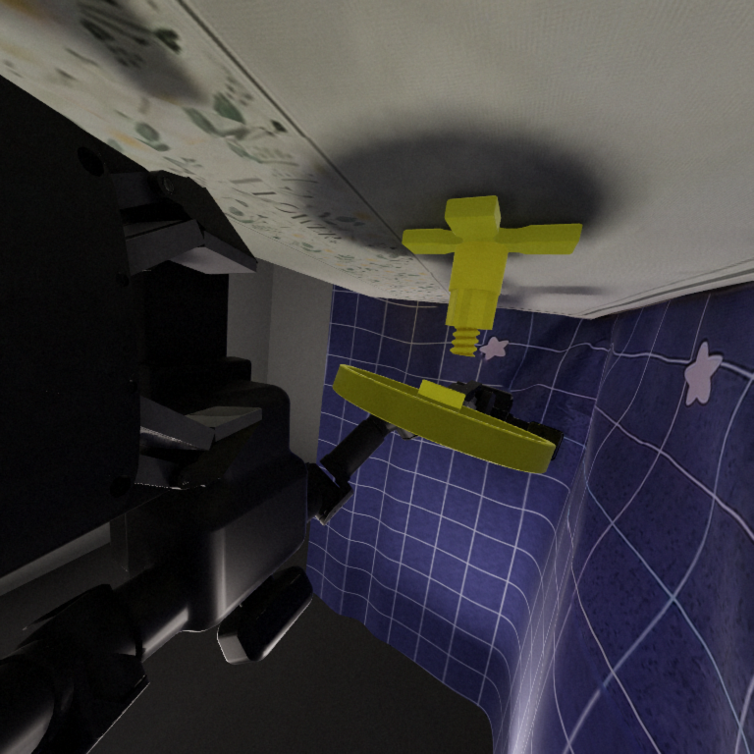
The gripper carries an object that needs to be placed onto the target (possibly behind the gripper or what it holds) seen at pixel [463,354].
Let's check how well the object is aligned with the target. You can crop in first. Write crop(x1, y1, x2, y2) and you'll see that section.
crop(400, 320, 520, 440)
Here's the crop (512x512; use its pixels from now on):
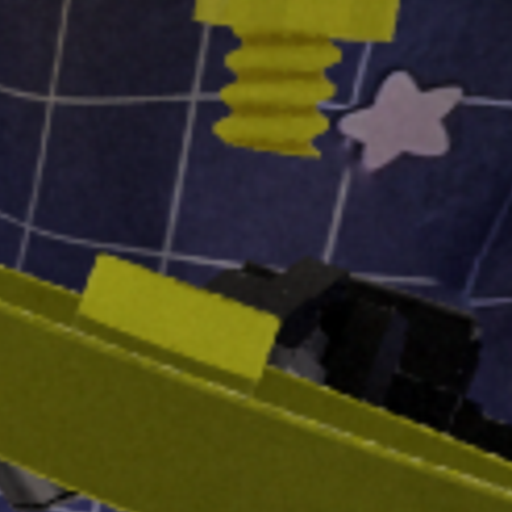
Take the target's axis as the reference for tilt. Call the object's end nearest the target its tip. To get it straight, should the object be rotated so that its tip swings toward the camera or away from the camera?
Toward the camera
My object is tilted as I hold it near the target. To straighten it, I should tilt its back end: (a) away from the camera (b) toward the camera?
a
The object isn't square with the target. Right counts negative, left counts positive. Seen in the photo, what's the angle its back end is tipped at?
10°
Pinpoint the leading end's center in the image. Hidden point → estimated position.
(188, 285)
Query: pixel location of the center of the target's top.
(270, 148)
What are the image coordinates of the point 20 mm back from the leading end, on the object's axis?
(156, 371)
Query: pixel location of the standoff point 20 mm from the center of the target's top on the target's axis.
(253, 244)
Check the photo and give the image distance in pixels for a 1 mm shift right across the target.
5.1
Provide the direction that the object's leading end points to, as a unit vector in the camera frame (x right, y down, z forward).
[0.34, -0.94, -0.04]
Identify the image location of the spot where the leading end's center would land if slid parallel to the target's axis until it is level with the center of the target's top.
(213, 138)
